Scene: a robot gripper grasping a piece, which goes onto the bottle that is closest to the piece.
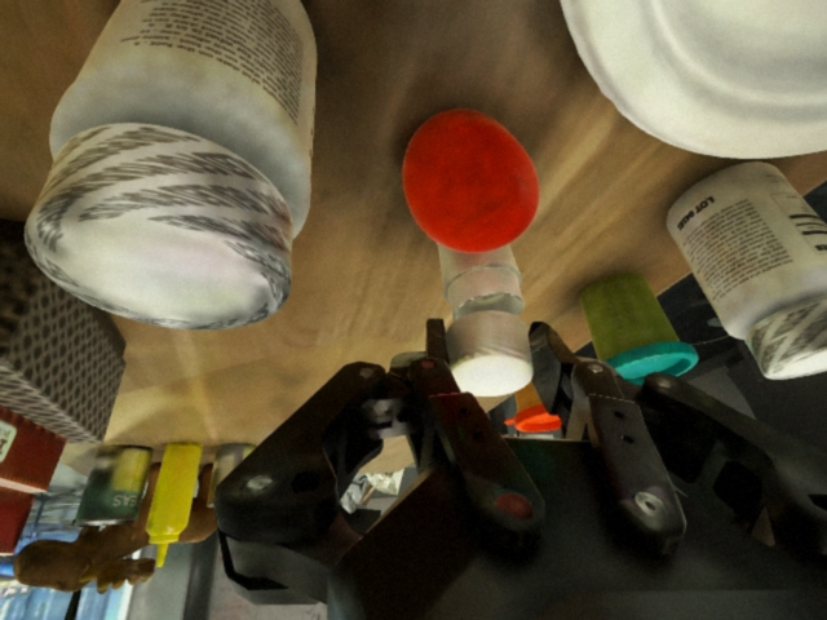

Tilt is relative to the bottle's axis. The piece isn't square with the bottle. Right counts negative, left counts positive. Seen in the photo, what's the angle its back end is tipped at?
5°

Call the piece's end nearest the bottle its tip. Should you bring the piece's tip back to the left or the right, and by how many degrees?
The left, 5°

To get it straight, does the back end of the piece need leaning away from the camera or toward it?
Away from the camera

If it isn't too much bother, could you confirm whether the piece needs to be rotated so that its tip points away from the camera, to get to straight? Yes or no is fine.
No

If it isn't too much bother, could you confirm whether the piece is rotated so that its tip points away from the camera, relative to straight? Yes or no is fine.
Yes

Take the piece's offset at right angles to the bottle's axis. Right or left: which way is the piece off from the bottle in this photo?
It's off to the left.

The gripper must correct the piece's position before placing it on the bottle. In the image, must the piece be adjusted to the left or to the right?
To the right

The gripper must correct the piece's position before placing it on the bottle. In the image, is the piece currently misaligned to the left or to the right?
To the left

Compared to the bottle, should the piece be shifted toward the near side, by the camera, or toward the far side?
Toward the near side, 3 mm.
